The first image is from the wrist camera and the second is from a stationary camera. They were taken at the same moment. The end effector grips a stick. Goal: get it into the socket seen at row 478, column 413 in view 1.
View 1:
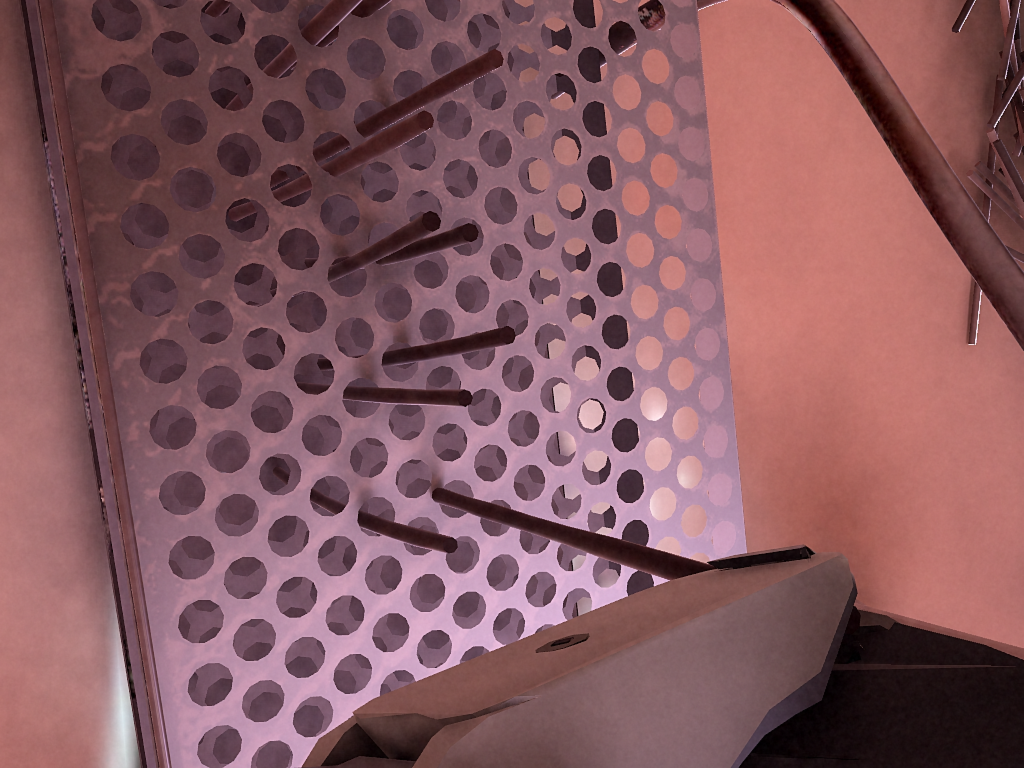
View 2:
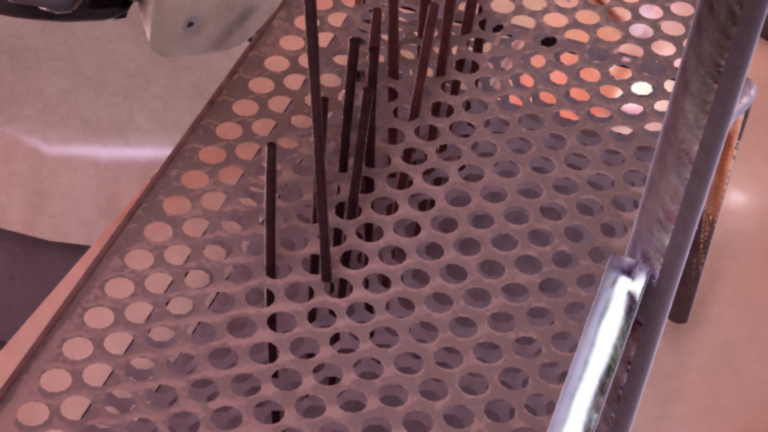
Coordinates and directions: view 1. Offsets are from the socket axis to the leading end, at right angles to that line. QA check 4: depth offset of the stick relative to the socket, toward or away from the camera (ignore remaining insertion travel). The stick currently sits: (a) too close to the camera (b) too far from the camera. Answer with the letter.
b

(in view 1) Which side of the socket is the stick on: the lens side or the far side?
the far side

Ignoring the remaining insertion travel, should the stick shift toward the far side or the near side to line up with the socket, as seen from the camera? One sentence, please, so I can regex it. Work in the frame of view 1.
It should shift toward the near side.

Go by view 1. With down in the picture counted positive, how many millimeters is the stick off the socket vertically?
2 mm

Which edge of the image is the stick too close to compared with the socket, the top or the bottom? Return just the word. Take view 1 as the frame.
bottom

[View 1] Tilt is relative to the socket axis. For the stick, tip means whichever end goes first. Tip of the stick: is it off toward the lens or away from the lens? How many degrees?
Away from the lens, 7°

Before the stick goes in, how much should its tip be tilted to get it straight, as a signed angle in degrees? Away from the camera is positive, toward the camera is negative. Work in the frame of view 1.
-7°

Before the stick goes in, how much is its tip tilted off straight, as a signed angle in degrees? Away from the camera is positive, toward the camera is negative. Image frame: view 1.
+7°
